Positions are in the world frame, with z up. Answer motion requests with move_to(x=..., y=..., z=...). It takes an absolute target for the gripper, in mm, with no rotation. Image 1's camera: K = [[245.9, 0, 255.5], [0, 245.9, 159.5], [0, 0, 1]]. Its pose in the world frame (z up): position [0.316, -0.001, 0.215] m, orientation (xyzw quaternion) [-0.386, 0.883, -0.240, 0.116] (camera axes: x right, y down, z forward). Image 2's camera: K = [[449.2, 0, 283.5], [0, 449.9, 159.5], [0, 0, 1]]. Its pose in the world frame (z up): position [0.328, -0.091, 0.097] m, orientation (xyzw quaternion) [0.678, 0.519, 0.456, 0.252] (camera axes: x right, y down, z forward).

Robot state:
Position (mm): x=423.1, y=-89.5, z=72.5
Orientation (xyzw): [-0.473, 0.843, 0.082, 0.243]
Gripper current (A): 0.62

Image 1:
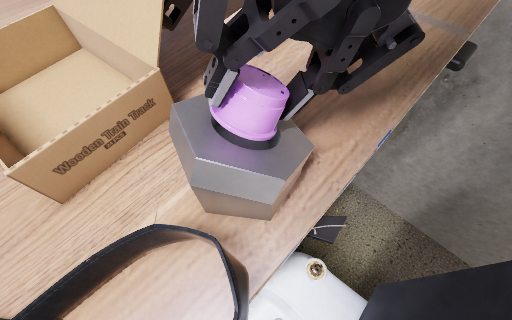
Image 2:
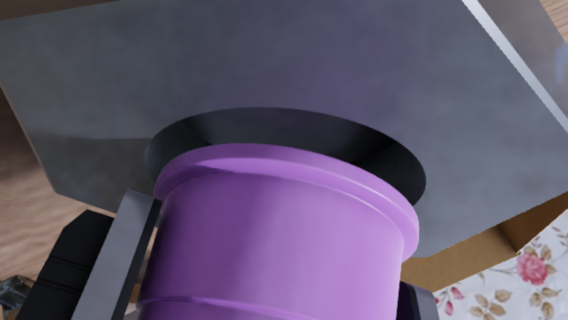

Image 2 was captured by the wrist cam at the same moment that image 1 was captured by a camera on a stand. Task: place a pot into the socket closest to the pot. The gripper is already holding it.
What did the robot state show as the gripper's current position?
x=423.1, y=-89.5, z=72.5
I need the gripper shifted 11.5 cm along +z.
move_to(x=423.1, y=-89.5, z=187.5)
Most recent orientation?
[-0.473, 0.843, 0.082, 0.243]
